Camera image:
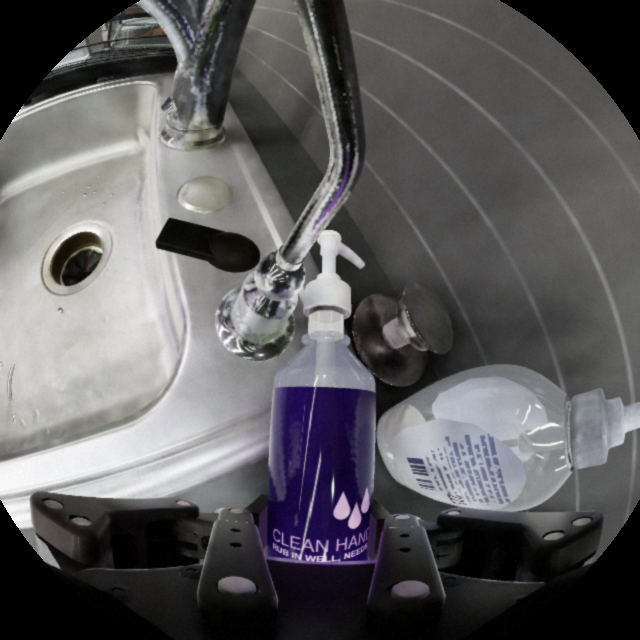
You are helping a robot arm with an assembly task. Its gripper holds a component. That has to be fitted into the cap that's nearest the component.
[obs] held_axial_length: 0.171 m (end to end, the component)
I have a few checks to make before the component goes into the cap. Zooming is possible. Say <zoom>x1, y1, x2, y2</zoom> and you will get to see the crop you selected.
<zoom>240, 260, 420, 440</zoom>
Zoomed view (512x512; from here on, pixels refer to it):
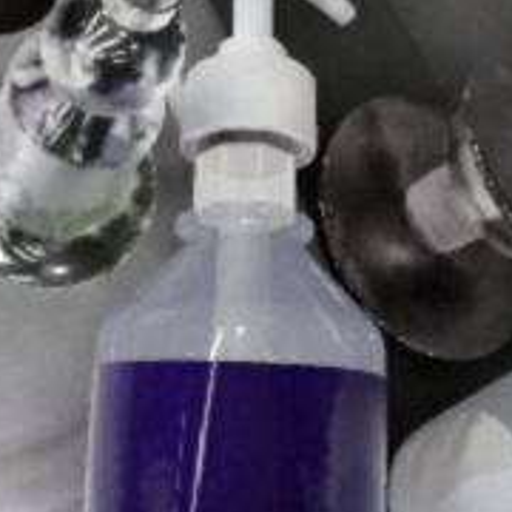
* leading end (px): (246, 164)
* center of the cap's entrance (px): (247, 152)
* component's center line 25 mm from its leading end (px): (241, 300)
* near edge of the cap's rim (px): (248, 128)
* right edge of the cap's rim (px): (304, 155)
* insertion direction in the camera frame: [0.05, -0.93, 0.37]
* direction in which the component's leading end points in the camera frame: [0.04, -0.92, 0.39]
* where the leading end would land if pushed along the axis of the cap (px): (246, 157)
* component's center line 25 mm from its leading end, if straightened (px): (240, 301)
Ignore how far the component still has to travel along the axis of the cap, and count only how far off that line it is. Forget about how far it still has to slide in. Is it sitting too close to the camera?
No
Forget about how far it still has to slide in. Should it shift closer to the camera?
Yes
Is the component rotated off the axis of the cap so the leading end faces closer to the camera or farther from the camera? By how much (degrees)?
1° farther
